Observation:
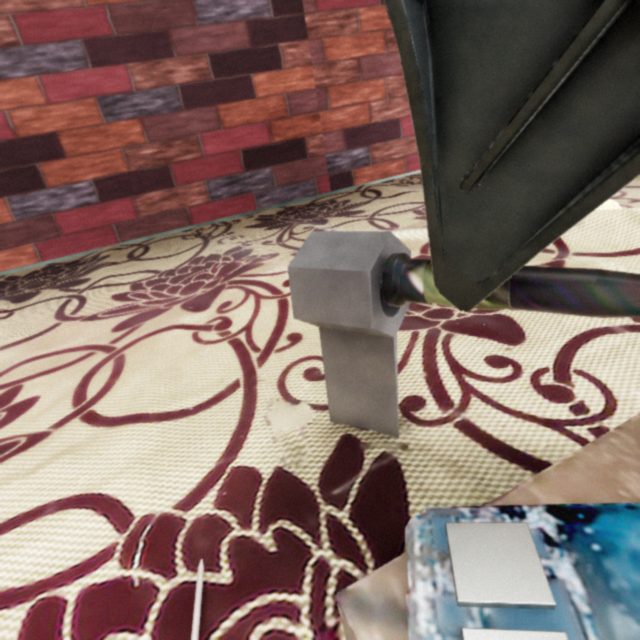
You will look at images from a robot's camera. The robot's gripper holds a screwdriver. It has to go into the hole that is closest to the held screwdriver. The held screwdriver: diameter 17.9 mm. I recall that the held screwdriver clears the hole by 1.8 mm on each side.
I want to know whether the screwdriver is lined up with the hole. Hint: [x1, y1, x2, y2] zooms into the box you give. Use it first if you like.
[330, 130, 630, 430]
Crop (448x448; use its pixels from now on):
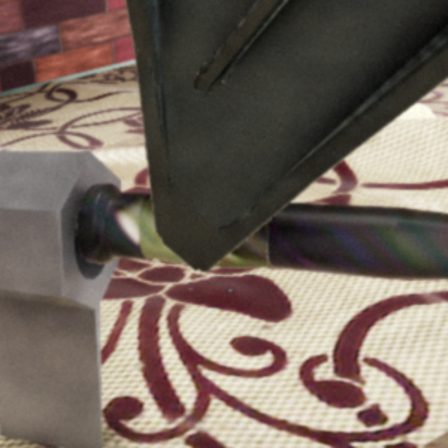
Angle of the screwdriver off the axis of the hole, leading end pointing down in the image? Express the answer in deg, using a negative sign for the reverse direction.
-0.1
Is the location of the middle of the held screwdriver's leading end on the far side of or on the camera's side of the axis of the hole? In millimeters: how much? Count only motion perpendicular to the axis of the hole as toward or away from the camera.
Camera's side, 6.7 mm
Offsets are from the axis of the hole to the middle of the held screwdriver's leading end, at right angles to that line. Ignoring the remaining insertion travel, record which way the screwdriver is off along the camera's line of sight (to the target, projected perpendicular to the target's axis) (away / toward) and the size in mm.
Toward, 6.7 mm
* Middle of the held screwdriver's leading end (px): (92, 223)
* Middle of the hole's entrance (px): (94, 234)
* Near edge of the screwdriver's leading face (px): (75, 221)
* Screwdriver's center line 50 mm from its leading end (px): (343, 239)
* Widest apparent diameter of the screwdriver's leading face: 79 px
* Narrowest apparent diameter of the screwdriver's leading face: 32 px
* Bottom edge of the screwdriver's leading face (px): (89, 262)
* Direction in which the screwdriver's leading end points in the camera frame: [-0.83, -0.11, 0.54]
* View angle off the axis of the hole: 66.1 deg
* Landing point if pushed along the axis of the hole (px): (83, 222)
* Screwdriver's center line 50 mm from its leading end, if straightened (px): (343, 239)
